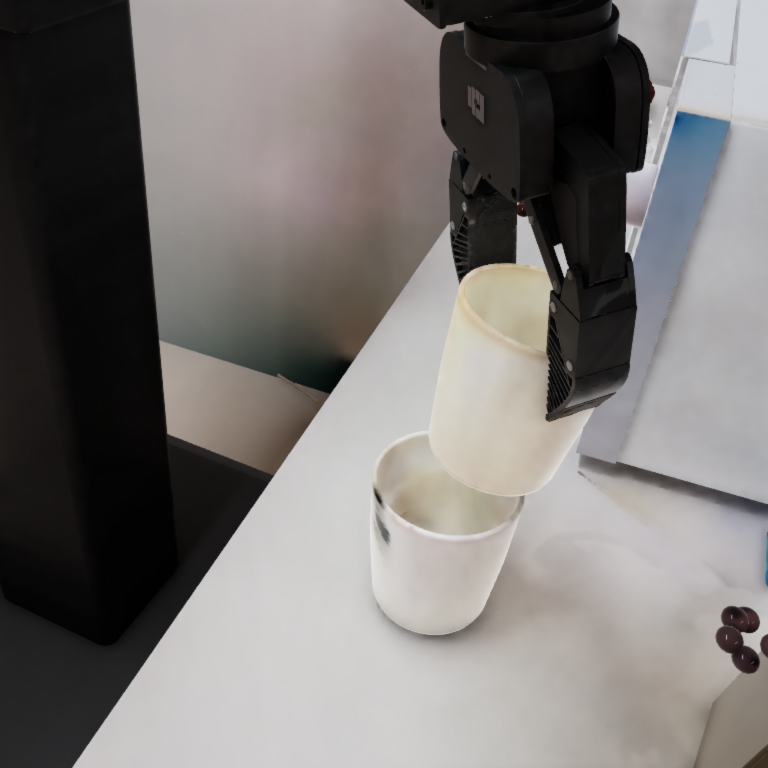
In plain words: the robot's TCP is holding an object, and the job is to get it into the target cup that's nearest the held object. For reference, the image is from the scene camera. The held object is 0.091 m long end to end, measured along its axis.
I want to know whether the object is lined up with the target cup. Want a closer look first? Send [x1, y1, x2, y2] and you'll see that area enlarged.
[360, 250, 690, 580]
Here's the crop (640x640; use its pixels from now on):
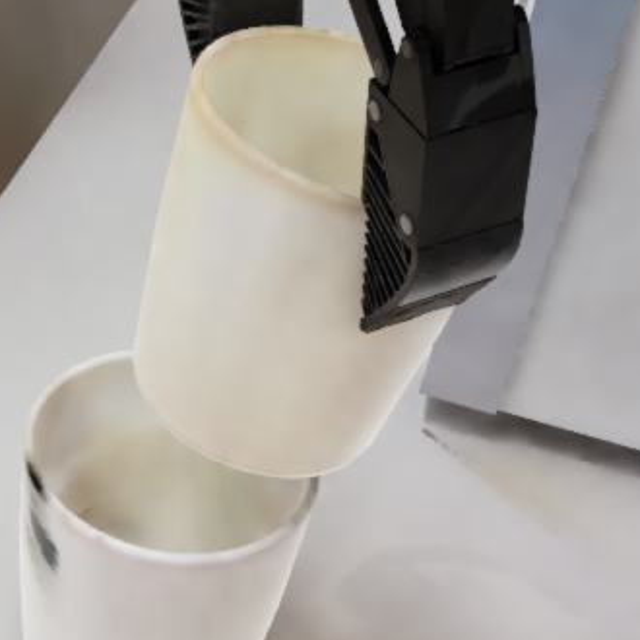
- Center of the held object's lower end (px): [251, 396]
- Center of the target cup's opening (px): [172, 446]
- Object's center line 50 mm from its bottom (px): [307, 248]
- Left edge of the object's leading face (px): [135, 360]
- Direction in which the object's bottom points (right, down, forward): [-0.21, 0.79, 0.58]
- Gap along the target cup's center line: 17.3 mm
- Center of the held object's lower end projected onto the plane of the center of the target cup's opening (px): [241, 442]
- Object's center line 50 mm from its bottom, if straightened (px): [282, 249]
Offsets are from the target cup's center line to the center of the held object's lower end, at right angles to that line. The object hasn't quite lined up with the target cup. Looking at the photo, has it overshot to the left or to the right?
It has overshot to the right.
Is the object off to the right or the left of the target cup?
It's off to the right.
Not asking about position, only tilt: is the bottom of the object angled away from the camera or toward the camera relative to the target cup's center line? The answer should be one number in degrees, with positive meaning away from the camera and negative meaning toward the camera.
-4
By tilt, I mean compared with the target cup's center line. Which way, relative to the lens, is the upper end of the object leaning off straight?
Away from the lens
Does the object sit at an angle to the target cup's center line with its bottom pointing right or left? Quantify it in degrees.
Left, 7 deg
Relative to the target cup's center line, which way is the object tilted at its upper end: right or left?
Right
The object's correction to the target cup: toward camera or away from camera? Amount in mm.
Toward camera, 7.5 mm.
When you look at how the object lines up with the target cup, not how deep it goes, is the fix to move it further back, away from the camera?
No
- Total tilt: 8 deg
